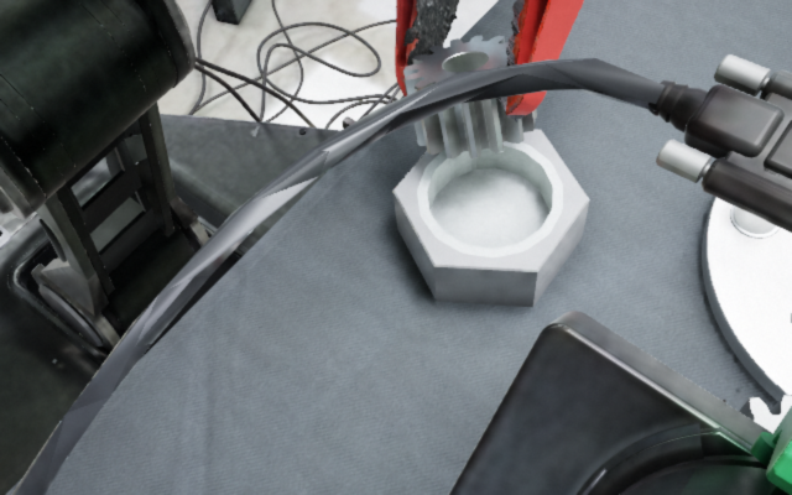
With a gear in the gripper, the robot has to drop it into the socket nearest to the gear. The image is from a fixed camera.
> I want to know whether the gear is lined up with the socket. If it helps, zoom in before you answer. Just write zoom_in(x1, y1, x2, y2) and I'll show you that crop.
zoom_in(350, 50, 640, 340)
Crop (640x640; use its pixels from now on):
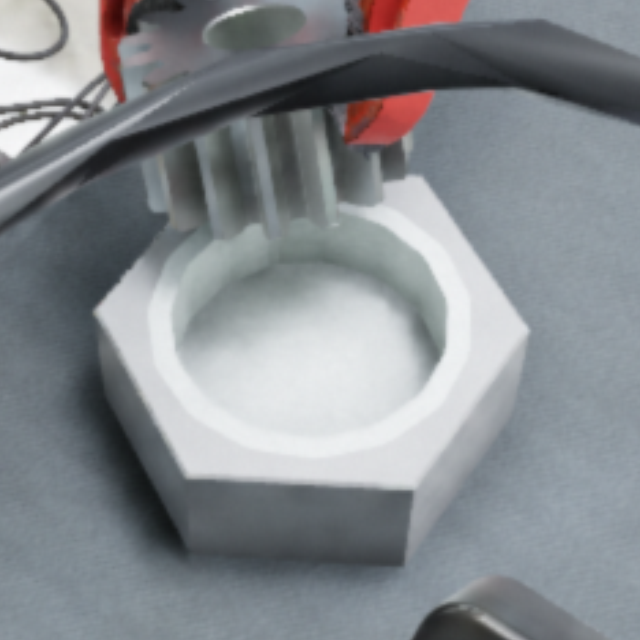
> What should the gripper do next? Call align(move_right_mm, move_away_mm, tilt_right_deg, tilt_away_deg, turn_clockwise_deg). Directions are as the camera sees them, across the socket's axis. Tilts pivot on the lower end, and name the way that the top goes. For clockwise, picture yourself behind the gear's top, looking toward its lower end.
align(5.2, -20.1, 9, -23, 0)
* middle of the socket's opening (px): (308, 318)
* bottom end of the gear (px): (278, 173)
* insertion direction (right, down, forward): [0.07, 0.51, 0.86]
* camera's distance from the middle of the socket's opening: 30.4 cm
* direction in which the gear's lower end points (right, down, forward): [0.20, 0.80, 0.57]
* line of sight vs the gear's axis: 62°
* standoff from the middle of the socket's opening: 11 mm
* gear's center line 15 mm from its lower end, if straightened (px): (279, 111)
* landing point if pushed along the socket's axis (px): (278, 215)
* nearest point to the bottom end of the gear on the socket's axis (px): (310, 277)
